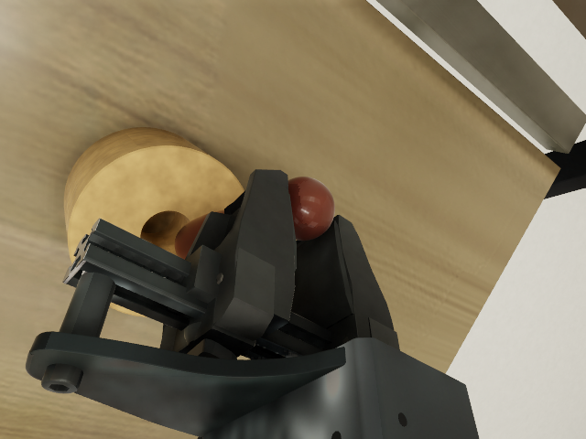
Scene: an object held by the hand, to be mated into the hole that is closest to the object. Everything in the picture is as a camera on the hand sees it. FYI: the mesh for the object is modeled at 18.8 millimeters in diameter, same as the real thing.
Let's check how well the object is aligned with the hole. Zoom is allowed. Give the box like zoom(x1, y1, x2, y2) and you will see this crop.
zoom(100, 180, 250, 330)
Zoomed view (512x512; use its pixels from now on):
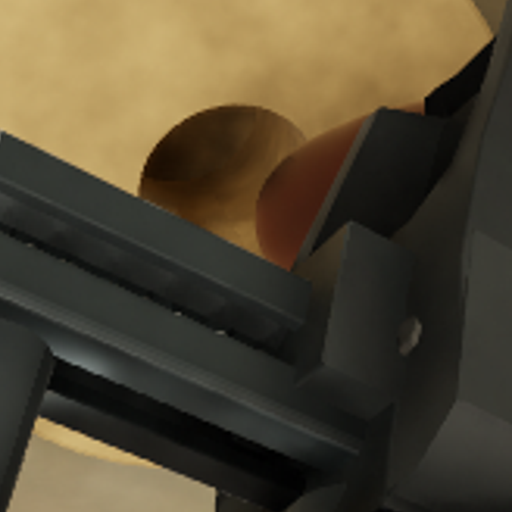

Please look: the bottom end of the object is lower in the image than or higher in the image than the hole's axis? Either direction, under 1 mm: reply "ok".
Lower

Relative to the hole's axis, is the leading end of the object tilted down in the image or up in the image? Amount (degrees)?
Down, 26°

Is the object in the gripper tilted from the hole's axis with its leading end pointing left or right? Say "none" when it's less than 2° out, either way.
Left

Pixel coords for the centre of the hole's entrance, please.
[232, 191]

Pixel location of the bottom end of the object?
[320, 225]

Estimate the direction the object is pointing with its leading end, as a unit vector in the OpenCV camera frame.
[-0.64, 0.21, 0.74]

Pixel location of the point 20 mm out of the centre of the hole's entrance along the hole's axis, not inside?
[273, 256]

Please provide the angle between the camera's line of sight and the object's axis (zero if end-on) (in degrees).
30°

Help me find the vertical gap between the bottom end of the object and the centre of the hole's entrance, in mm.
6.4 mm

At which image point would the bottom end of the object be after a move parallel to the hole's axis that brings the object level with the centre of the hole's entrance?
[305, 205]

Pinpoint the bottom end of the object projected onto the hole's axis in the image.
[244, 211]
